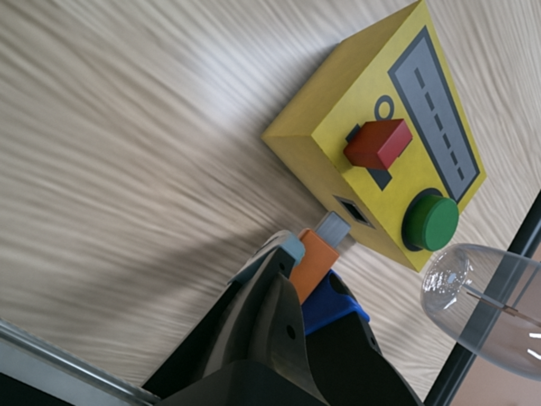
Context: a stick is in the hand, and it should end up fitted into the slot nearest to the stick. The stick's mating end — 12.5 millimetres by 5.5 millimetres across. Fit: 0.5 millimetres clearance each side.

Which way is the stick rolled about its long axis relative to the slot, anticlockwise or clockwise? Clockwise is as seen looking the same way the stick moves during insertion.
anticlockwise

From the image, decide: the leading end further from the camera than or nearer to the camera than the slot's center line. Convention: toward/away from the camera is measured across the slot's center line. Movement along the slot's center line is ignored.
nearer

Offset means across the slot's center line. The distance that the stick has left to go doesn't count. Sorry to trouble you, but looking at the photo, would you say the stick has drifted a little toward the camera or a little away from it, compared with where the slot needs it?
toward

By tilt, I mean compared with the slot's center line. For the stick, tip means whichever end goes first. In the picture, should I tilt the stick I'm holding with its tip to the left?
Yes

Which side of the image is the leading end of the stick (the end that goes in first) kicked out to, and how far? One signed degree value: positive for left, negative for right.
-2°

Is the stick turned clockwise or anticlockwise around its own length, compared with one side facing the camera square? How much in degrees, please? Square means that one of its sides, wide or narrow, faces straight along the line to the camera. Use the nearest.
clockwise, 17°

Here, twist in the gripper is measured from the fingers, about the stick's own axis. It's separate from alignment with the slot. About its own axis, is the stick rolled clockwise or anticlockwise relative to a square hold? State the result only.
anticlockwise
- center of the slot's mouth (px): [354, 211]
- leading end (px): [341, 218]
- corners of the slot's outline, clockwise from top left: [341, 201], [352, 205], [366, 222], [355, 218]
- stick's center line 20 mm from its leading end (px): [315, 249]
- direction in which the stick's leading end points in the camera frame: [0.65, -0.76, 0.09]
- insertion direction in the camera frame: [0.63, -0.77, 0.10]
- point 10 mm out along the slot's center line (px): [342, 227]
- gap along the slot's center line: 7 mm
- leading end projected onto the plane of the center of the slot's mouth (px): [349, 206]
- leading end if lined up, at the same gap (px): [345, 222]
